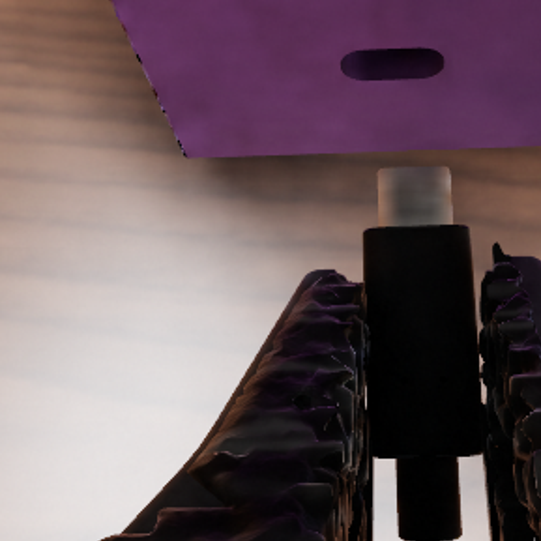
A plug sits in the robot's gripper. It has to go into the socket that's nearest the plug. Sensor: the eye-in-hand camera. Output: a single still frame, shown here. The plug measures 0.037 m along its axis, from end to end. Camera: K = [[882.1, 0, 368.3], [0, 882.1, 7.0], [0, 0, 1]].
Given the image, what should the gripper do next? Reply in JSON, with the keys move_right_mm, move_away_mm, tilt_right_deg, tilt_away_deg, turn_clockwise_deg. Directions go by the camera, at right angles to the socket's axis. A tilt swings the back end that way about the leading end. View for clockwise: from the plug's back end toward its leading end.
{"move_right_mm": -2.0, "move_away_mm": 1.9, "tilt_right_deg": 0, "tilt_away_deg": -15, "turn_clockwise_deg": 0}

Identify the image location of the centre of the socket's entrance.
(392, 64)

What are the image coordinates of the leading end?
(413, 168)

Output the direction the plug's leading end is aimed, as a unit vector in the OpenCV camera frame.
[-0.03, -0.93, 0.36]

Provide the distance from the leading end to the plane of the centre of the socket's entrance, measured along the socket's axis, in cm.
1.52 cm

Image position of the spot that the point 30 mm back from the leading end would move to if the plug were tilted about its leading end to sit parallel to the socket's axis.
(427, 461)

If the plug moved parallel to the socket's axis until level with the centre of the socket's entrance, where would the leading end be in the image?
(407, 55)

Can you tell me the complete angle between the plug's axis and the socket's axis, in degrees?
14.7 degrees
